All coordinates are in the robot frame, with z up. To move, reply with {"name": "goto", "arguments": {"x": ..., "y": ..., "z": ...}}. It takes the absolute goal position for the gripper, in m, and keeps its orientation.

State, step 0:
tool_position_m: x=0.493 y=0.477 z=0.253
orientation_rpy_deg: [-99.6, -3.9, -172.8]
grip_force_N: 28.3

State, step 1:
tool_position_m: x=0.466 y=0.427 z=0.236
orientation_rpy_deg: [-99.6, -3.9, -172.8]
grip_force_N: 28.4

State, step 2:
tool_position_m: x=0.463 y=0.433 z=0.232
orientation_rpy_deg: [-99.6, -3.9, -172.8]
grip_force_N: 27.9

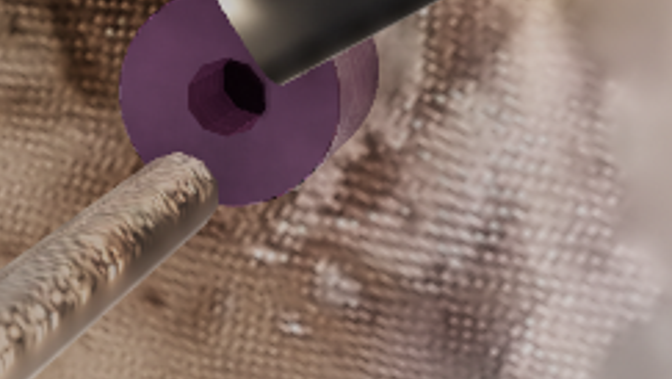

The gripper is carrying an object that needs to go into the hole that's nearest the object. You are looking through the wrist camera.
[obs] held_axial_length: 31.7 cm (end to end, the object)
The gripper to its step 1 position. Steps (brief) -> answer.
Now at x=0.463 y=0.433 z=0.232
Move by x=0.003 y=-0.006 z=0.004
x: 0.463 + 0.003 = 0.466
y: 0.433 - 0.006 = 0.427
z: 0.232 + 0.004 = 0.236
Final answer: {"name": "goto", "arguments": {"x": 0.466, "y": 0.427, "z": 0.236}}
